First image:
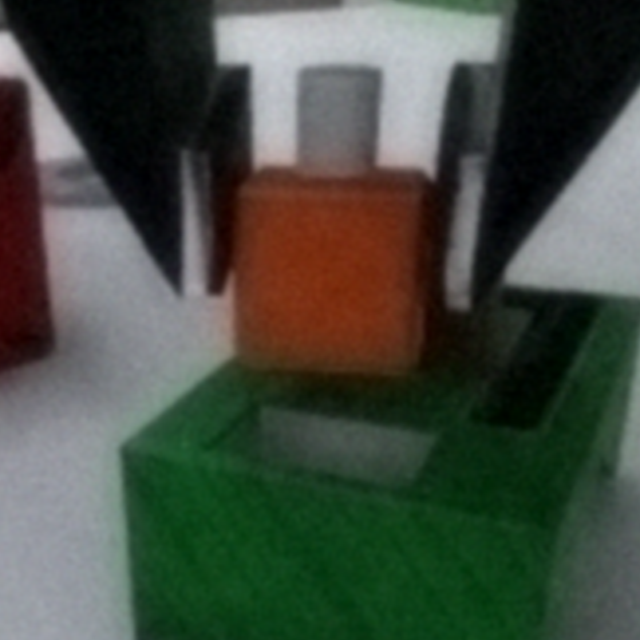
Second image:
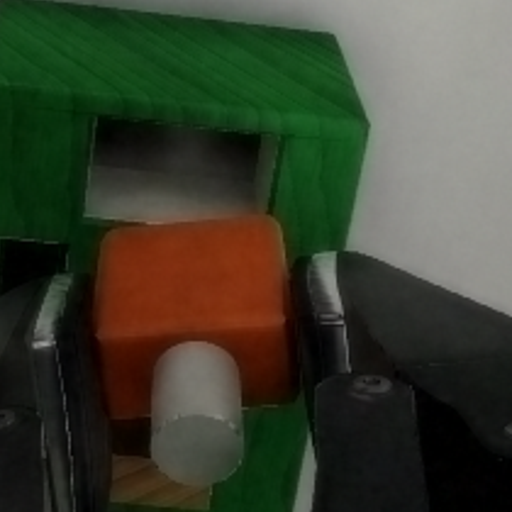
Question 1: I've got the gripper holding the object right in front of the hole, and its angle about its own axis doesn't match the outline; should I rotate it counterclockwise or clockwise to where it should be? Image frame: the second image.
Rotate it 13.5° clockwise.
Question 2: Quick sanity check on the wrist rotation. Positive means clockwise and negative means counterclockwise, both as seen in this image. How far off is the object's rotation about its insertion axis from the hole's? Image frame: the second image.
-13.5°
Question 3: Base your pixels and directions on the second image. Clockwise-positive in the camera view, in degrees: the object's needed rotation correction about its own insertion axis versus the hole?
13.5°
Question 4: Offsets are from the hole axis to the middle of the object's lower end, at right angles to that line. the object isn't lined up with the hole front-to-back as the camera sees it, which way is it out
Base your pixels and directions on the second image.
back, away from the camera
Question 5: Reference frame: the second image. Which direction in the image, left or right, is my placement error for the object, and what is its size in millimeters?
Right, 1.6 mm
